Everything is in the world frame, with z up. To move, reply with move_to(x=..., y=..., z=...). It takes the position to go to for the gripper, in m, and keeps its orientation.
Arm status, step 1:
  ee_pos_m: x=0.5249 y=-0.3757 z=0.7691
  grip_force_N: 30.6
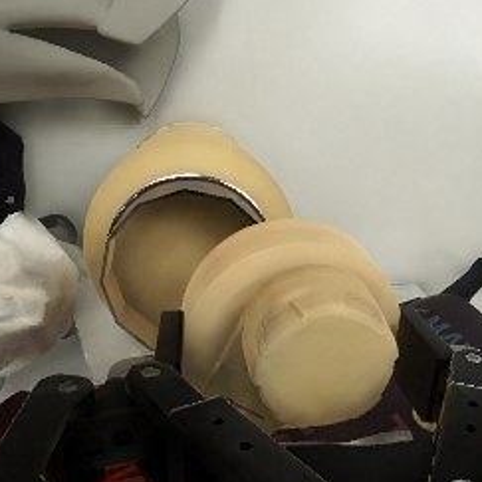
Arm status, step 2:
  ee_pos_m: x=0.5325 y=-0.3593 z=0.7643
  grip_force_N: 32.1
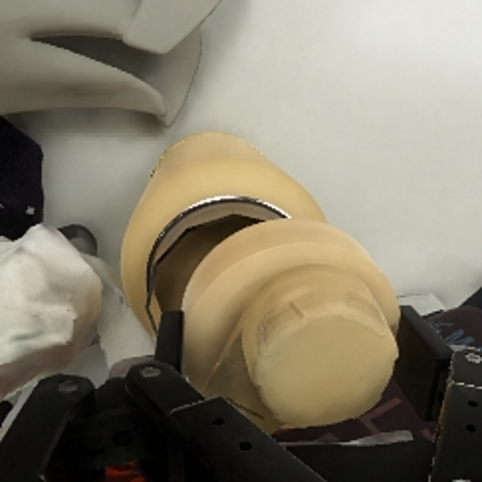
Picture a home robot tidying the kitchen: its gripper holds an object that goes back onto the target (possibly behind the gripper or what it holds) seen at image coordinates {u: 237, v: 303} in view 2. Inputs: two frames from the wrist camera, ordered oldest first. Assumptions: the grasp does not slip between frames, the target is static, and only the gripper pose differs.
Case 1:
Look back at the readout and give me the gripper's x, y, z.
x=0.5325 y=-0.3593 z=0.7643

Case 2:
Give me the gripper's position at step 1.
x=0.5249 y=-0.3757 z=0.7691
